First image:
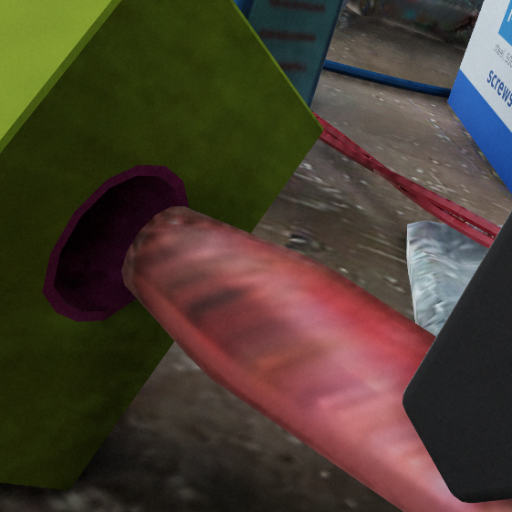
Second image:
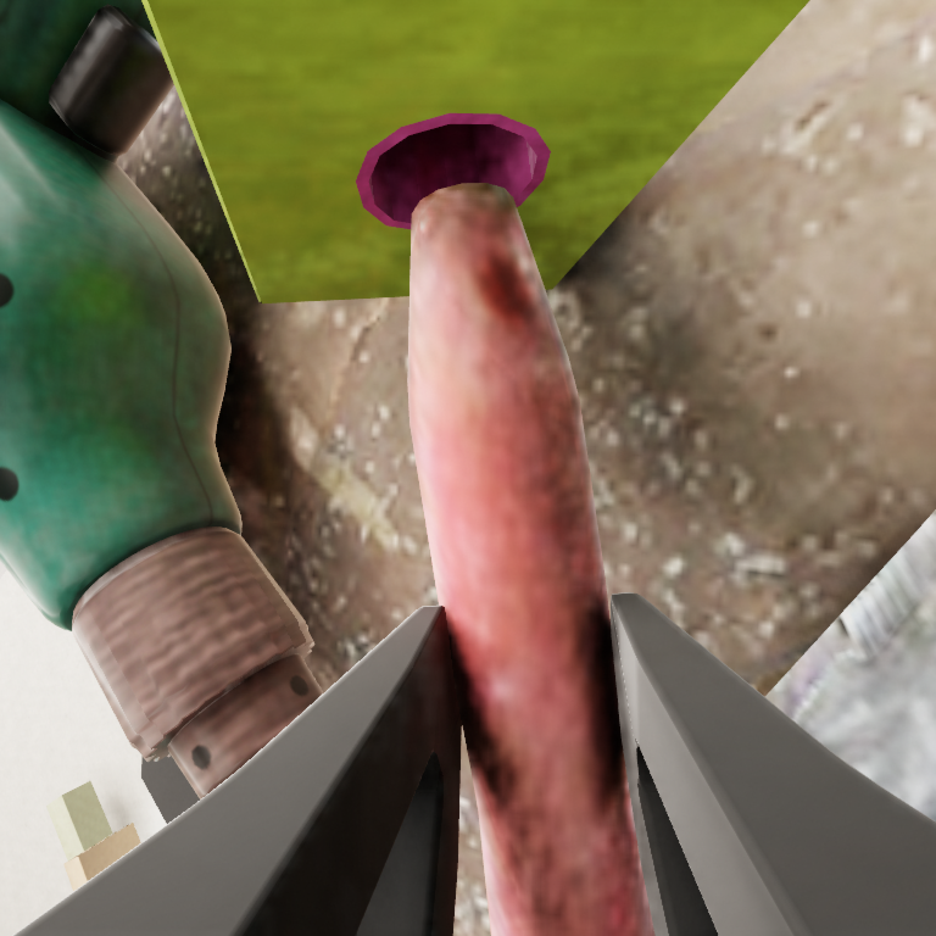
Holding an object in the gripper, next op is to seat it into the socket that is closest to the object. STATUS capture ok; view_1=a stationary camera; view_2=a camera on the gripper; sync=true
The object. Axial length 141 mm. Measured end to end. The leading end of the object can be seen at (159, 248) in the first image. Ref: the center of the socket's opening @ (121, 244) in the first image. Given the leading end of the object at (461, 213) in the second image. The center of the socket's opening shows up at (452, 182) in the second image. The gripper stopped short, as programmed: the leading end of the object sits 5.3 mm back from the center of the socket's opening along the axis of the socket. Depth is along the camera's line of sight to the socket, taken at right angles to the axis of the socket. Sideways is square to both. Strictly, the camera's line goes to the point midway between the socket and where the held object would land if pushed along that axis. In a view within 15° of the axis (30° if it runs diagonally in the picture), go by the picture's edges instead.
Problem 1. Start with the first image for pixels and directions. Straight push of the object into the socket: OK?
No. Shift the object 0.002 m down in the image. Then push it straight in.
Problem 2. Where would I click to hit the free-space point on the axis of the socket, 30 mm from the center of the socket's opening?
(284, 348)
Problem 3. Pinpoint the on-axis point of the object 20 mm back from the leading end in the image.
(267, 320)
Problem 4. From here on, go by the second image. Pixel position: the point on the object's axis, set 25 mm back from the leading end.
(490, 418)
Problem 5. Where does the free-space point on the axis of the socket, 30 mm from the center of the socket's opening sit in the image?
(483, 419)
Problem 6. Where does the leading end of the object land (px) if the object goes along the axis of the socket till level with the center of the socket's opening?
(455, 171)
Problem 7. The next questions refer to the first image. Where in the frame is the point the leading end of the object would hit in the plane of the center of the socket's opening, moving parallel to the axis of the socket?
(131, 230)
